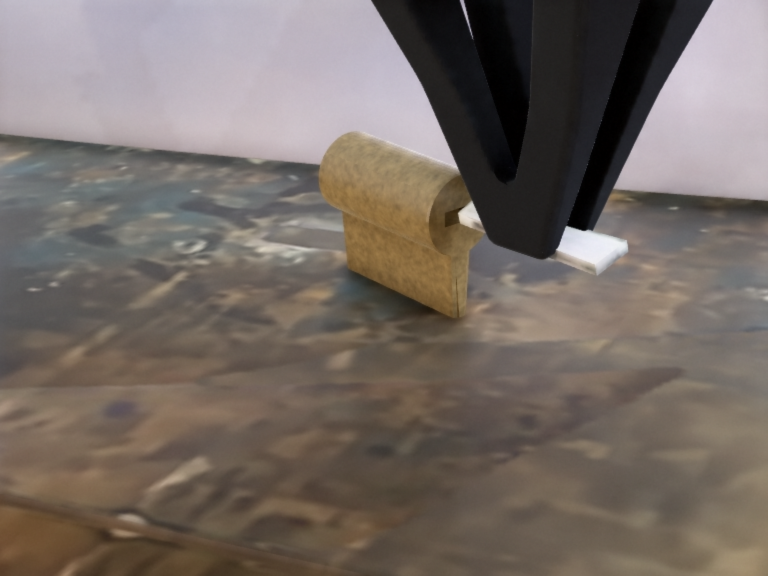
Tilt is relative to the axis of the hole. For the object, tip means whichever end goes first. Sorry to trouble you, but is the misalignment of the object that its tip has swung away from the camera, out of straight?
No
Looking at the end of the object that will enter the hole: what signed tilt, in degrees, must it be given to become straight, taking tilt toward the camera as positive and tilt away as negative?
-2°
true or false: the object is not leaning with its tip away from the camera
true
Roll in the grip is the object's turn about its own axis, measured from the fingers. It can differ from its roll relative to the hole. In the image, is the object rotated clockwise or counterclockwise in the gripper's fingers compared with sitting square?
counterclockwise
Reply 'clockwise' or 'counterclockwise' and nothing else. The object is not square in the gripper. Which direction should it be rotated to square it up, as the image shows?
clockwise
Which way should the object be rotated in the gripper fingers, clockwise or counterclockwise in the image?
Clockwise
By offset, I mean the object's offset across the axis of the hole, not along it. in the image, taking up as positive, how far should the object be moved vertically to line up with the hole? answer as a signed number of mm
-1.1 mm
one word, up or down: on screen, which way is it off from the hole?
up
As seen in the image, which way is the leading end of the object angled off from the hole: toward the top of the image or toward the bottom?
bottom
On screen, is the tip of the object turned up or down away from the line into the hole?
down
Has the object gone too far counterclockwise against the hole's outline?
Yes
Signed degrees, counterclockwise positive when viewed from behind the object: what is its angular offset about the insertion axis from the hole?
+12
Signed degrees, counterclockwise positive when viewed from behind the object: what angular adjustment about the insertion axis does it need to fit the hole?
-12
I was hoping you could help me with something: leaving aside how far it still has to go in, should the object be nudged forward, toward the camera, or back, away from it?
back
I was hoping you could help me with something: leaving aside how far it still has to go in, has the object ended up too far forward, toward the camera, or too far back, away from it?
forward
